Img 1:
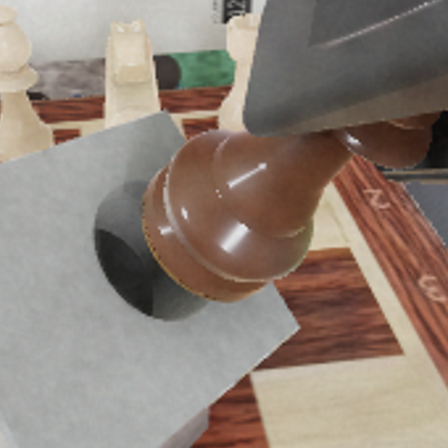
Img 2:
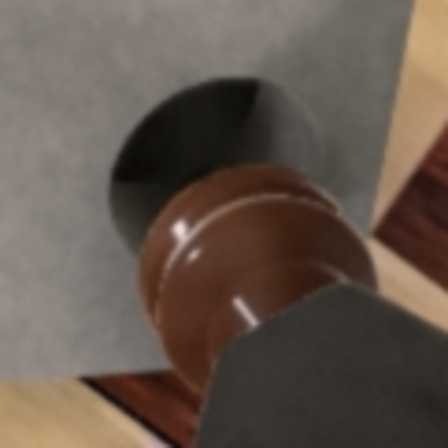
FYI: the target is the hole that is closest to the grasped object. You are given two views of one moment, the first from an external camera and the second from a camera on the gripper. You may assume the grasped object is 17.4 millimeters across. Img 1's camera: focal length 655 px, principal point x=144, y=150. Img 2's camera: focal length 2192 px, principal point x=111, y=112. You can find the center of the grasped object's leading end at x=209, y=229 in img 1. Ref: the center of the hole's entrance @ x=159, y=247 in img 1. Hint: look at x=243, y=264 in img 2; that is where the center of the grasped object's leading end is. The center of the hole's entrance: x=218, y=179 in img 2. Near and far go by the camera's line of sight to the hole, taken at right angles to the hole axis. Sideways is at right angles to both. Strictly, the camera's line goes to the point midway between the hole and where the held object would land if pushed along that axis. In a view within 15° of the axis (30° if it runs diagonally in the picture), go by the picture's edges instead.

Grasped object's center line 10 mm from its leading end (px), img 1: x=259, y=186
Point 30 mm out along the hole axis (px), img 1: x=333, y=130
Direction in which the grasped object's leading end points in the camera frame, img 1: [-0.44, 0.52, 0.73]
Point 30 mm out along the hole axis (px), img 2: x=357, y=390
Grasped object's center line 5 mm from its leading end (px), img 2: x=262, y=294
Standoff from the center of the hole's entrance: 10.5 mm
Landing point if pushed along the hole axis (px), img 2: x=200, y=197
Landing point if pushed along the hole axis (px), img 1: x=158, y=261
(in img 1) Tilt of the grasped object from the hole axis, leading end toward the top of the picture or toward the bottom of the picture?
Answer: Down
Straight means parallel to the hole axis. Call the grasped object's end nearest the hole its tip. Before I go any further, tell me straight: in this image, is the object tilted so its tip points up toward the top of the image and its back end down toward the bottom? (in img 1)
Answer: No
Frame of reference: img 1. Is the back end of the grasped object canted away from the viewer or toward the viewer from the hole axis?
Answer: Toward
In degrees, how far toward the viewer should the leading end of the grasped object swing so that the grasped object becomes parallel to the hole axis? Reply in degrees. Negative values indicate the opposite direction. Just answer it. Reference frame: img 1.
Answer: 4
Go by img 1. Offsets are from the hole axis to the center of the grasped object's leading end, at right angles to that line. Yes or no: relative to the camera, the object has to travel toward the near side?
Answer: No
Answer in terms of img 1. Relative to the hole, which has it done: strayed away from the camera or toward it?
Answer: toward
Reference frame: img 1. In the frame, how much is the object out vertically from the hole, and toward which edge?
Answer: 1.5 mm, toward the bottom edge
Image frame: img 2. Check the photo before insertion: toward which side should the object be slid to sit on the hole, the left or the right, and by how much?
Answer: The right, 2.0 mm
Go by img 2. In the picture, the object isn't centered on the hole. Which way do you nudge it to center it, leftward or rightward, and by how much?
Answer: Rightward, 2.0 mm
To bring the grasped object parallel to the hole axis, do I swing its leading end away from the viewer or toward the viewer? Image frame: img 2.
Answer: Toward
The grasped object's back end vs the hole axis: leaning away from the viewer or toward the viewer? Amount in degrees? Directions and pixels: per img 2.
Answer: 6 degrees toward
